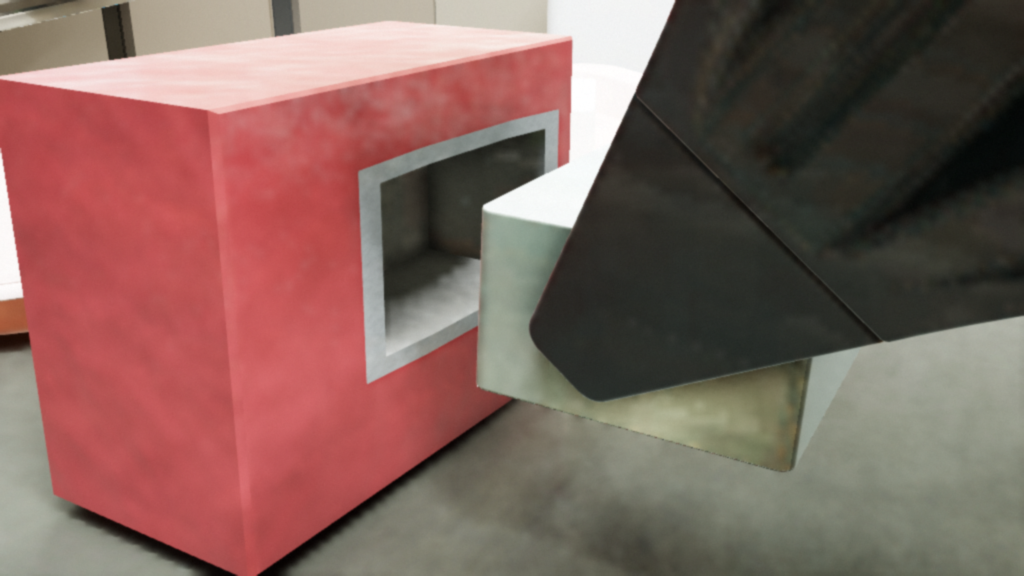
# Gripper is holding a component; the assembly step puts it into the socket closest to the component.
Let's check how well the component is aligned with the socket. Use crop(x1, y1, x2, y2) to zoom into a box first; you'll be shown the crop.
crop(250, 0, 760, 510)
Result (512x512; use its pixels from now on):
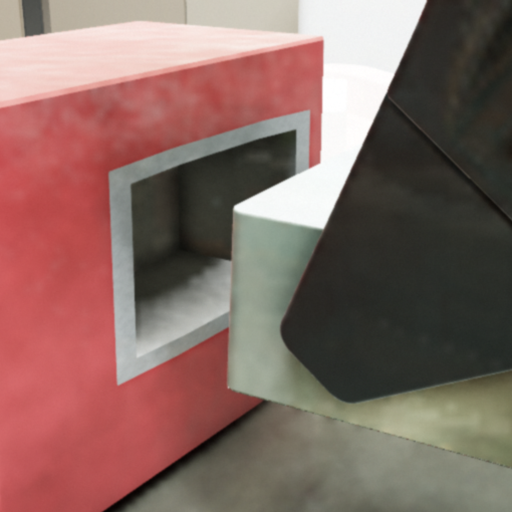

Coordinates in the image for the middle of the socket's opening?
(222, 234)

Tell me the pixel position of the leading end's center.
(298, 254)

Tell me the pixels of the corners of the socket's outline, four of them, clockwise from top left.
(130, 180), (296, 126), (293, 276), (136, 361)

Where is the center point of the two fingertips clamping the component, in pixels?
(393, 306)

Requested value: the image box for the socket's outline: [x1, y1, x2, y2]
[130, 126, 296, 361]

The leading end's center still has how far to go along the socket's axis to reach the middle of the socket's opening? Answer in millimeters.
16.8 mm

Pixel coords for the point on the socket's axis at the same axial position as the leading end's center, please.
(328, 255)

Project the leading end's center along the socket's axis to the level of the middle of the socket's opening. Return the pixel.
(188, 232)

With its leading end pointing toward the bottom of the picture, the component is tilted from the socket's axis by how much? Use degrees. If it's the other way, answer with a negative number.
-1

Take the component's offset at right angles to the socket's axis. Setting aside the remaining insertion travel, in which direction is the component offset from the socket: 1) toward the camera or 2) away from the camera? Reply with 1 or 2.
1

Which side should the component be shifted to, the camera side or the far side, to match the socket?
The far side, 8.4 mm.

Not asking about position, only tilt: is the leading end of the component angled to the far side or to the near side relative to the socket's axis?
near side
